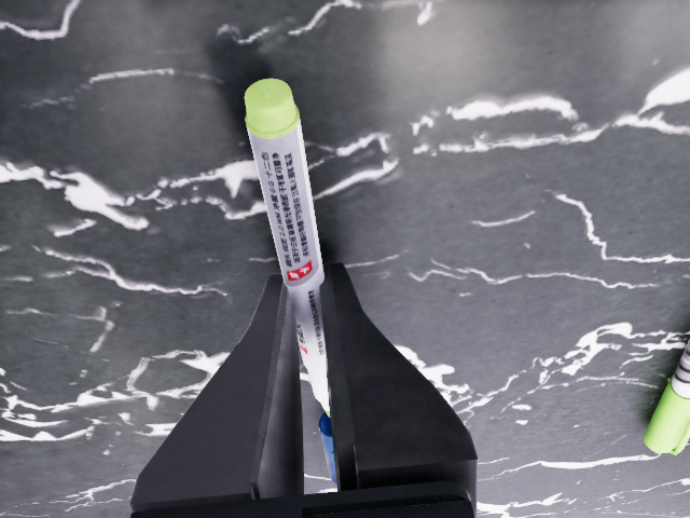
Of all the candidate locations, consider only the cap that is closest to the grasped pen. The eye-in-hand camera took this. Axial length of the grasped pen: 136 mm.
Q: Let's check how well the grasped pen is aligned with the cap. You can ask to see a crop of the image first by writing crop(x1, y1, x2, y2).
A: crop(260, 360, 390, 490)
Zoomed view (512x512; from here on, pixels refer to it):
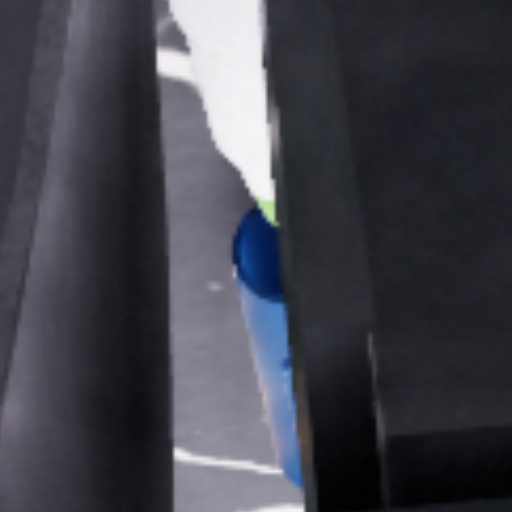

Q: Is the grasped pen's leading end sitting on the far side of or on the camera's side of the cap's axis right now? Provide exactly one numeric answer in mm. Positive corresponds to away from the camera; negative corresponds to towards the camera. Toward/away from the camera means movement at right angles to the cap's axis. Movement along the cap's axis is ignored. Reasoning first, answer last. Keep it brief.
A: Leading end at (280, 220), cap at (293, 246)
Gap along the axis ≈ 9.7 mm
Pushed straight in, it lands at (292, 274)
Its miss has a component of 26.6 px towards the camera
Scale that way ≈ 10.61 px/mm
Offset = 26.6 / 10.61 = 2.5 mm
Answer: -2.5

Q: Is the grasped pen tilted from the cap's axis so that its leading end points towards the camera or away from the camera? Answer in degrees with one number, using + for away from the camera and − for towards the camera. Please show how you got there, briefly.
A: Leading end at (280, 220)
30 mm back along its center line: (244, 39)
If it were straight, that would be at (237, 31)
The difference has a component of 9.4 px towards the camera
At about 11.43 px/mm, that's 9.4 / 11.43 = 0.8 mm
Its rear end leans asin(0.8 / 30) = 2° that way, so its leading end points away from the camera
Answer: 2
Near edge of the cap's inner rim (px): (304, 295)
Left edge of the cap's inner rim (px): (240, 259)
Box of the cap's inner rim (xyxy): [239, 198, 347, 296]
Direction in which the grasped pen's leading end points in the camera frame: [0.08, 0.61, 0.79]
